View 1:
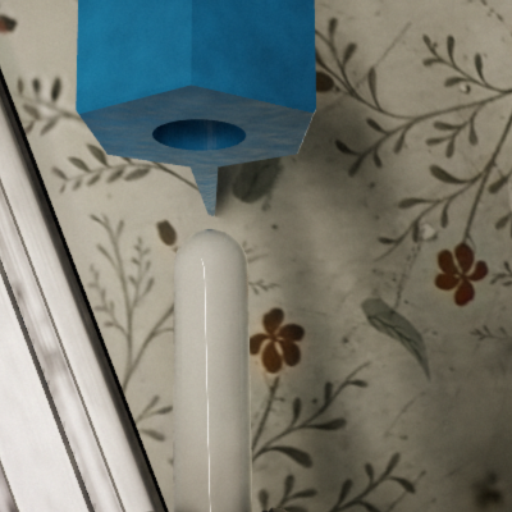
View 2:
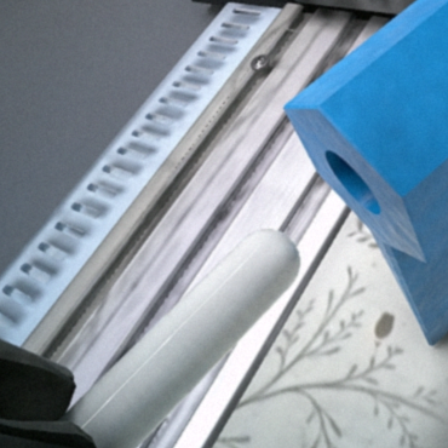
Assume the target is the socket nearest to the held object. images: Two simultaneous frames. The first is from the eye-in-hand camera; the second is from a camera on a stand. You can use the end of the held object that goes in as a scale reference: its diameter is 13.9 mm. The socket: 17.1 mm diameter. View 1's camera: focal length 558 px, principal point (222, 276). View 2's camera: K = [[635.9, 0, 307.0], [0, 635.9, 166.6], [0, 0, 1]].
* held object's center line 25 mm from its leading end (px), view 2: (200, 330)
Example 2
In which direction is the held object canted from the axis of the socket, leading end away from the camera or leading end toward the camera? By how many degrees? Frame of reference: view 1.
8° toward
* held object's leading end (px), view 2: (290, 238)
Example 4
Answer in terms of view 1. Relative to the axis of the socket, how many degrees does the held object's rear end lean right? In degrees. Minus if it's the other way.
0
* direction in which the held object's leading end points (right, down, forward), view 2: [0.70, -0.70, 0.10]
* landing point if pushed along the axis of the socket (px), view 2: (356, 182)
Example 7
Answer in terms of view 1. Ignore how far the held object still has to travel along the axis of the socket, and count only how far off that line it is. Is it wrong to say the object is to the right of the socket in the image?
No
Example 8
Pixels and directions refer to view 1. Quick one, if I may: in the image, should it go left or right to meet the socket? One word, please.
left
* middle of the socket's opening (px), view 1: (199, 136)
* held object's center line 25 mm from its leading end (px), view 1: (211, 368)
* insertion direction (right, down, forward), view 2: [0.76, -0.62, 0.19]
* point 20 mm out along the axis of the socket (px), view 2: (278, 245)
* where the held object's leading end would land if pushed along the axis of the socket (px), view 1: (210, 133)
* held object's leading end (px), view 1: (210, 229)
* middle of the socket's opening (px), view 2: (352, 182)
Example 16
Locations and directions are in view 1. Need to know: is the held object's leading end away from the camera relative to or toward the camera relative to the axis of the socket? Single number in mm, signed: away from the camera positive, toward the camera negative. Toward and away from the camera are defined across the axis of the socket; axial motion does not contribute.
-2
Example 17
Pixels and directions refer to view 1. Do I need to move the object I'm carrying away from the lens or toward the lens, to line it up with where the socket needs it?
I need to move it away from the lens.
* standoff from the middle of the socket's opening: 17 mm
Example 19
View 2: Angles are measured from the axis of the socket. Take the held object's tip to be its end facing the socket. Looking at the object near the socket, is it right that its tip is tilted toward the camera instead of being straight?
Yes
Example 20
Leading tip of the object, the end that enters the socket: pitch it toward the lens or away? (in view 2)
Away
